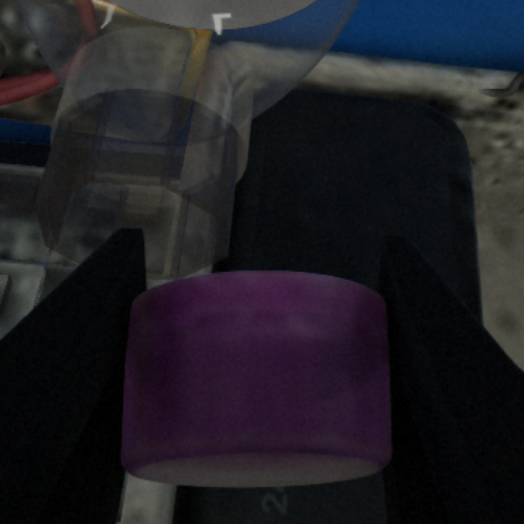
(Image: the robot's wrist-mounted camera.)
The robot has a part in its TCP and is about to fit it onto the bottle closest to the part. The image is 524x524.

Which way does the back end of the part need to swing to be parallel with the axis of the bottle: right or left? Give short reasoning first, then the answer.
Leading end at (259, 309)
10 mm back along its center line: (258, 401)
If it were straight, that would be at (252, 395)
The difference has a component of 7.4 px right
At about 8.99 px/mm, that's 7.4 / 8.99 = 0.8 mm
Its back end leans asin(0.8 / 10) = 5° that way, so its leading end points left
=> Left

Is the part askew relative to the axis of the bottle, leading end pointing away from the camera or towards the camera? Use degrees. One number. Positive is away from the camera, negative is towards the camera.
-11

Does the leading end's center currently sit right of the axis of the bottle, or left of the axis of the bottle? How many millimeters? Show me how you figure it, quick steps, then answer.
Leading end at (259, 309), bottle at (134, 231)
Gap along the axis ≈ 8.3 mm
Pushed straight on, it lands at (263, 246)
Its miss has a component of 130.7 px right
Scale that way ≈ 8.1 px/mm
Offset = 130.7 / 8.1 = 16.1 mm
=> Right, 16.1 mm
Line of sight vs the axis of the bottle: 60°
